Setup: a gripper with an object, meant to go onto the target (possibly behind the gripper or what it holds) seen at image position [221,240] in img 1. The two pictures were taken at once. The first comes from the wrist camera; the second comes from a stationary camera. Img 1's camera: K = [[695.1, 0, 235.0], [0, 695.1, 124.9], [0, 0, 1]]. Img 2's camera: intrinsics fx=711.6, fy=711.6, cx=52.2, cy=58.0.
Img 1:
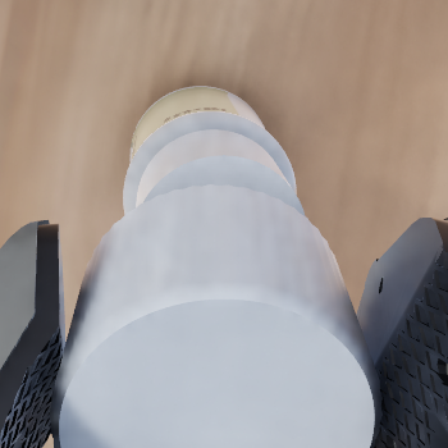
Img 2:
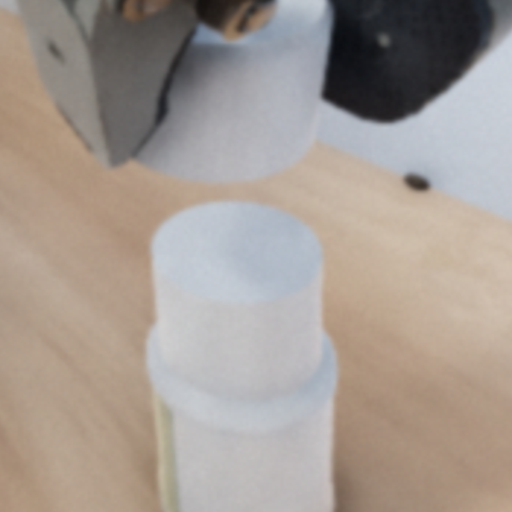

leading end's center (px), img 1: [212, 302]
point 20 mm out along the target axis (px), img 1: [232, 287]
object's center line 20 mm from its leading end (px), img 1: [217, 406]
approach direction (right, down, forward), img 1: [-0.11, -0.20, 0.97]
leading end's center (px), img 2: [207, 117]
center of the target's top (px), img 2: [234, 246]
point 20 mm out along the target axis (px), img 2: [230, 156]
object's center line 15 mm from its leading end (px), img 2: [211, 43]
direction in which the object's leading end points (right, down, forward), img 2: [0.06, 0.87, 0.49]
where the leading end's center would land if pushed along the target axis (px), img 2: [213, 252]
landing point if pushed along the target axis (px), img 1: [200, 231]
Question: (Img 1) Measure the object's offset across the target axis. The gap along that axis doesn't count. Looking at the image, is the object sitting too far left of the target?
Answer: Yes
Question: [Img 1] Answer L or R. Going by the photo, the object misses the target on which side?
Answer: L
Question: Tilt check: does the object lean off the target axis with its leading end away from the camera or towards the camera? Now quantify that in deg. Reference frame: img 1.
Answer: towards, 8.2 degrees
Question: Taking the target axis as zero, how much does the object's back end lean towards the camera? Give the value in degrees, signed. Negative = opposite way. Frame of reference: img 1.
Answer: -8.2
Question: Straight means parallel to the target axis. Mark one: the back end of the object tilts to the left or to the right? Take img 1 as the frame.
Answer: left
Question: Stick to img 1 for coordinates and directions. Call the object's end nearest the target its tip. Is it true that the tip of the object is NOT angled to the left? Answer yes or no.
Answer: yes
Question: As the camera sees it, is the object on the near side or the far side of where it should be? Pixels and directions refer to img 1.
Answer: the near side
